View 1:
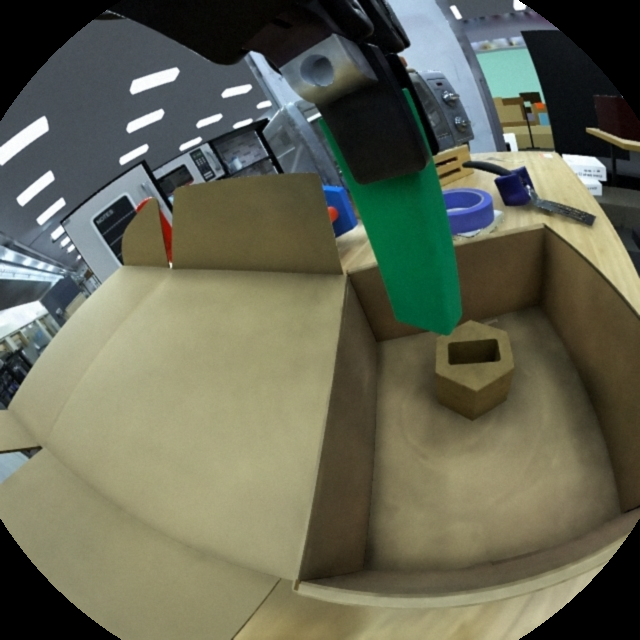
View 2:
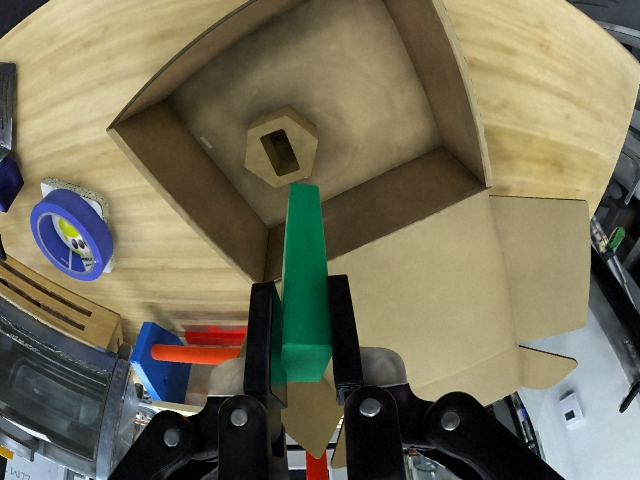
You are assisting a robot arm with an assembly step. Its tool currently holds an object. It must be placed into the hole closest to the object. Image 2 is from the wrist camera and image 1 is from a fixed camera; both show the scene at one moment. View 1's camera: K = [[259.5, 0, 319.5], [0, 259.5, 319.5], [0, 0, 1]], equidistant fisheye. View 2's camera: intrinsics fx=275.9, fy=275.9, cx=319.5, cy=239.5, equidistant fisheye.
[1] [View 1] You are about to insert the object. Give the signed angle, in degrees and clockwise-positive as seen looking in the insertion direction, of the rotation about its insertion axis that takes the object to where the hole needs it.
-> -28°
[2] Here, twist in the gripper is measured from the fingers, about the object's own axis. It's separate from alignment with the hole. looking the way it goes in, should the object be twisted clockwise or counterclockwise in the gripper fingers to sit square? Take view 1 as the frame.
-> counterclockwise
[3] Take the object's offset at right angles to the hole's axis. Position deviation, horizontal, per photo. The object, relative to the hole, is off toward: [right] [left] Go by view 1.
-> Left
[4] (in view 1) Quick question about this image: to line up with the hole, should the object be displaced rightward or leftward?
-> It should be displaced rightward.
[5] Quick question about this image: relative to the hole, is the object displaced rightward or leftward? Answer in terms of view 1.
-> It's displaced leftward.
